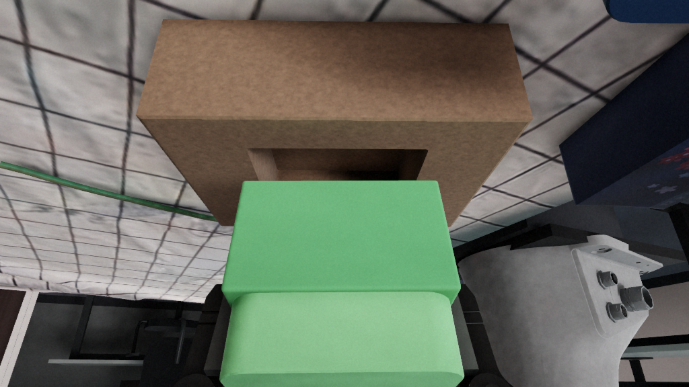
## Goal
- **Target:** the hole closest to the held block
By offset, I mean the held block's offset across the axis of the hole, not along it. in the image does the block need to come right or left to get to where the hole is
left
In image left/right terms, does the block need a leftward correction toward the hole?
Yes
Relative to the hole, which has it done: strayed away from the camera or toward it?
toward
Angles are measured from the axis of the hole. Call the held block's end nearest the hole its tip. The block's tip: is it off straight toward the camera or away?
Away, by 14°.
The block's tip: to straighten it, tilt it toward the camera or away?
Toward, by 14°.
